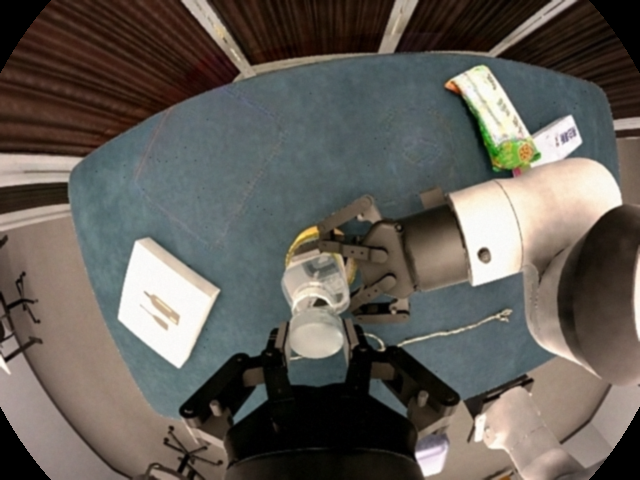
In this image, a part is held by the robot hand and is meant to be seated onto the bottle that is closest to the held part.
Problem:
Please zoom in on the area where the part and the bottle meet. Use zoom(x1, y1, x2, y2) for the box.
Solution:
zoom(260, 250, 370, 360)
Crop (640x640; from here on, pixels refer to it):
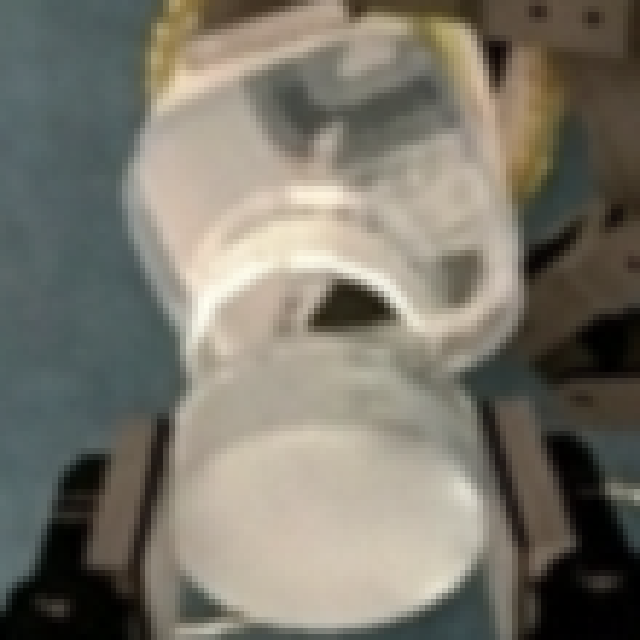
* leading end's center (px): [325, 440]
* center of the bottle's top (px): [308, 369]
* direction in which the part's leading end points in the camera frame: [-0.05, -0.44, 0.90]
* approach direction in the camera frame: [0.04, -0.20, 0.98]
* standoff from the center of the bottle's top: 9.6 mm
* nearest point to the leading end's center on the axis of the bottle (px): [303, 403]
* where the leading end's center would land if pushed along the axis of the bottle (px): [329, 405]
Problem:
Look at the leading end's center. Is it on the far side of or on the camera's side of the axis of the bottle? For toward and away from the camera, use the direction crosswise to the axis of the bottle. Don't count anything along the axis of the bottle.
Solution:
far side
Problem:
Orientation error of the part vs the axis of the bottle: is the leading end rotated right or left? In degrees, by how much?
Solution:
left, 7 degrees
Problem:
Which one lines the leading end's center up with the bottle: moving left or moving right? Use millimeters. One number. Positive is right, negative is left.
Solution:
-3.5
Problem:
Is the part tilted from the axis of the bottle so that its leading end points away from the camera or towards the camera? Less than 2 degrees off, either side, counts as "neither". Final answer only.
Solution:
towards
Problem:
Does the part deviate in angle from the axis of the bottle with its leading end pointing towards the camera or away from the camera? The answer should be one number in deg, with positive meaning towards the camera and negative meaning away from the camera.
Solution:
14
